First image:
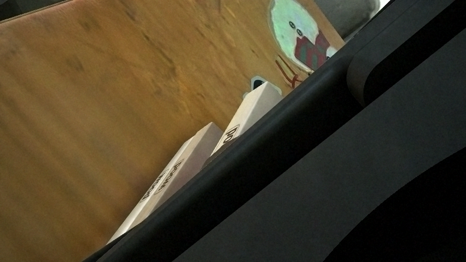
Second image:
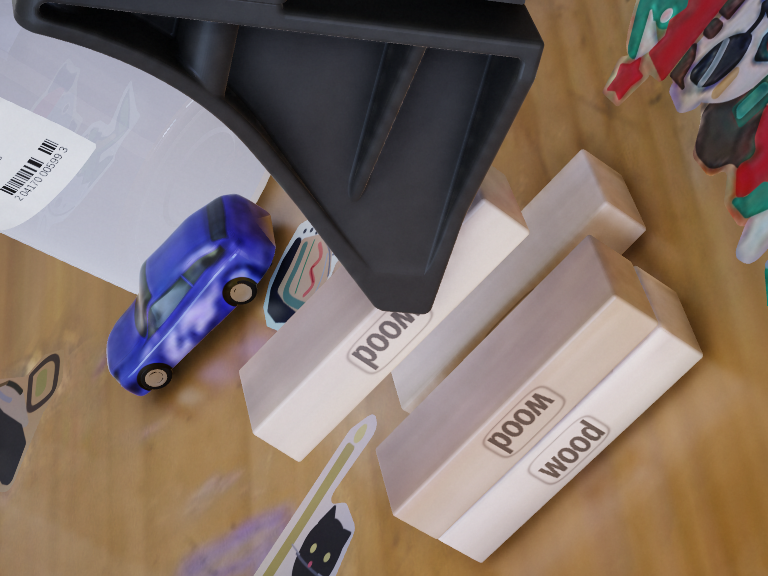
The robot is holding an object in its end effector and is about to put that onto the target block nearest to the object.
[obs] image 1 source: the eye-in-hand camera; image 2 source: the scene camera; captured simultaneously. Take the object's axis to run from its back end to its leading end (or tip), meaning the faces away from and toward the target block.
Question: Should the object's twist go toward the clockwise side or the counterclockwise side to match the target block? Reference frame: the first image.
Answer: clockwise

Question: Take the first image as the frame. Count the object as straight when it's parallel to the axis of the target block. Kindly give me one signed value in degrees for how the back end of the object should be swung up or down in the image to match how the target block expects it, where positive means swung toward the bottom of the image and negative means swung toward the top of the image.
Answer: -2°

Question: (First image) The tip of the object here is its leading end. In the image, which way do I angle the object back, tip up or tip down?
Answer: Tip down
